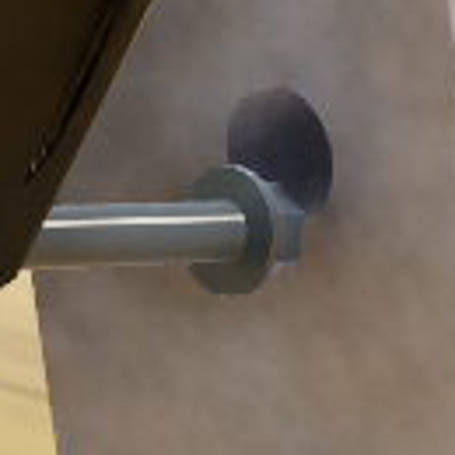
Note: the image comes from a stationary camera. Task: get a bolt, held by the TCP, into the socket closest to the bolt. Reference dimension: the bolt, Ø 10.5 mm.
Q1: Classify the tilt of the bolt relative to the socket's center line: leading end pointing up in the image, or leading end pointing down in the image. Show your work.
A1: Leading end at x=277, y=229
20 mm back along its center line: x=97, y=235
If it were straight, that would be at x=101, y=284
The difference has a component of 47.7 px up in the image
At about 12.98 px/mm, that's 47.7 / 12.98 = 3.7 mm
Its rear end leans asin(3.7 / 20) = 11° that way, so its leading end points down in the image
Answer: Down
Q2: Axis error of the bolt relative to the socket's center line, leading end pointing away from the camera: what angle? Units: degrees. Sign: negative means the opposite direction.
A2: 2
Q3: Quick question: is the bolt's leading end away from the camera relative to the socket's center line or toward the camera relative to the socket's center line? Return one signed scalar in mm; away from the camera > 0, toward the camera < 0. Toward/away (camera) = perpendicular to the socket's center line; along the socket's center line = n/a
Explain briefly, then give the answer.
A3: Leading end at x=277, y=229, socket at x=279, y=155
Gap along the axis ≈ 2.9 mm
Pushed straight in, it lands at x=301, y=221
Its miss has a component of 1.9 px toward the camera
Scale that way ≈ 8.74 px/mm
Offset = 1.9 / 8.74 = 0.2 mm
Answer: -0.2
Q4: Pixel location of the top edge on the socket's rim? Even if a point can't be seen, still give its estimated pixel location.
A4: x=257, y=85
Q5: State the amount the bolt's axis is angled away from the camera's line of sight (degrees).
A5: 44 degrees
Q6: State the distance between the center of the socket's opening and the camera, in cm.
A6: 33.2 cm
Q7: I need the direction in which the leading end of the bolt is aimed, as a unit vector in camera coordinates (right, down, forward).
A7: [0.67, -0.02, 0.74]
